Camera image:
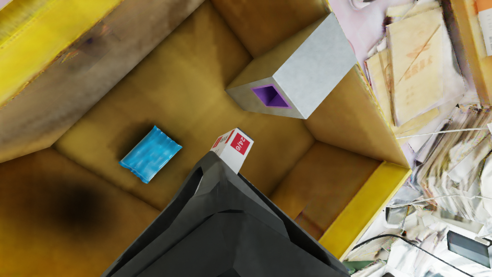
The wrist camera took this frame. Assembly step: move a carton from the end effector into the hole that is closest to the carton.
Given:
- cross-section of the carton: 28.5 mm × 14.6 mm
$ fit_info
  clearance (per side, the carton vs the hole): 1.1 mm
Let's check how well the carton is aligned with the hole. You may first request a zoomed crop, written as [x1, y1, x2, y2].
[180, 70, 300, 190]
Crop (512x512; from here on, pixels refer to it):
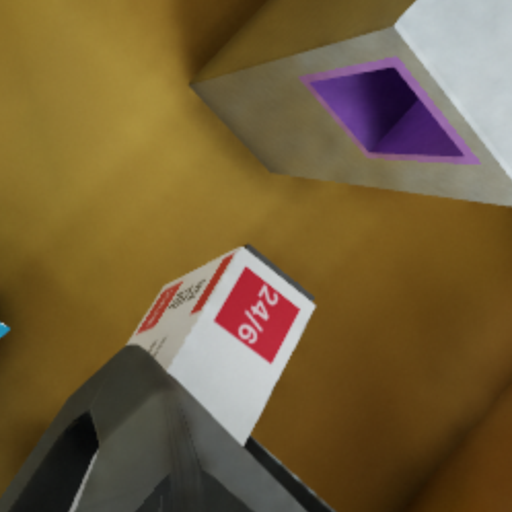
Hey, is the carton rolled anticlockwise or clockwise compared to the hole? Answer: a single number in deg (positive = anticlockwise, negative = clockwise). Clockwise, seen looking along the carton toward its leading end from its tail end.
5
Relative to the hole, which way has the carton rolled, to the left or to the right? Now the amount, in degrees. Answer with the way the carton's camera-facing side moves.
Left, 5 degrees
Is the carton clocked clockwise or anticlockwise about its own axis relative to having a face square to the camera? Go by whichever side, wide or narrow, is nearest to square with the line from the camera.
Clockwise
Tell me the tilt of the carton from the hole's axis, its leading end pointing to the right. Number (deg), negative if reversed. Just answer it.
-11
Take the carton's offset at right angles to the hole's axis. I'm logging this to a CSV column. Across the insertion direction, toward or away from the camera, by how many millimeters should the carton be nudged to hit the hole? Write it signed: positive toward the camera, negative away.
6.5
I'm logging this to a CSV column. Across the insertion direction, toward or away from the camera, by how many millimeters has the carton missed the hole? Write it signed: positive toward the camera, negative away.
-6.5
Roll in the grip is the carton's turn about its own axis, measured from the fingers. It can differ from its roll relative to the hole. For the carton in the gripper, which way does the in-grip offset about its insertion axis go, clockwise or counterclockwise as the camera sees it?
counterclockwise
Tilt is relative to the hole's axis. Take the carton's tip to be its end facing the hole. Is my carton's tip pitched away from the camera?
Yes.
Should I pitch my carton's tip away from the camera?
No.
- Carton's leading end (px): (237, 289)
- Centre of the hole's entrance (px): (379, 116)
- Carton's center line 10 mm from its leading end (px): (207, 340)
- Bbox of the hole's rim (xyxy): [308, 66, 465, 157]
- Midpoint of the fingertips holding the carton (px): (150, 406)
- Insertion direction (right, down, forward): [0.67, -0.74, 0.09]
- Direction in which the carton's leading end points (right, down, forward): [0.43, -0.78, 0.45]
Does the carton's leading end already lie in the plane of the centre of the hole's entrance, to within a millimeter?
No
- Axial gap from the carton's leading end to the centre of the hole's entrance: 34.8 mm
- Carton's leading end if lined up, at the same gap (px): (229, 279)
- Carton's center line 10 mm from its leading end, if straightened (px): (195, 335)
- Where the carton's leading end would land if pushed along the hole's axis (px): (379, 134)
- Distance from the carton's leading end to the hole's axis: 6.8 mm
